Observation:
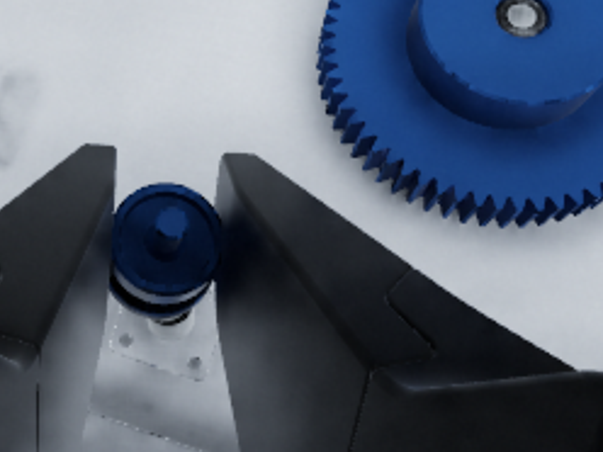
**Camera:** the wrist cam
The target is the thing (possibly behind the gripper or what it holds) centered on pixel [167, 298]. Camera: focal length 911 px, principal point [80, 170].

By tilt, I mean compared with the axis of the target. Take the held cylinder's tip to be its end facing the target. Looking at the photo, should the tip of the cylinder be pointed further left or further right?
It should be pointed further right.
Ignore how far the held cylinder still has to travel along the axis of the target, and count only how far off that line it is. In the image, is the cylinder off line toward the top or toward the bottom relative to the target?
Toward the bottom
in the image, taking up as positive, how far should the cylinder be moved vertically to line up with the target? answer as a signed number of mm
+1.9 mm
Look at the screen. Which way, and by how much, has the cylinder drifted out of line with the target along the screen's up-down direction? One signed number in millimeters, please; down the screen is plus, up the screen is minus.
+1.9 mm
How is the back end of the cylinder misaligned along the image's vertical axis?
Tilted down
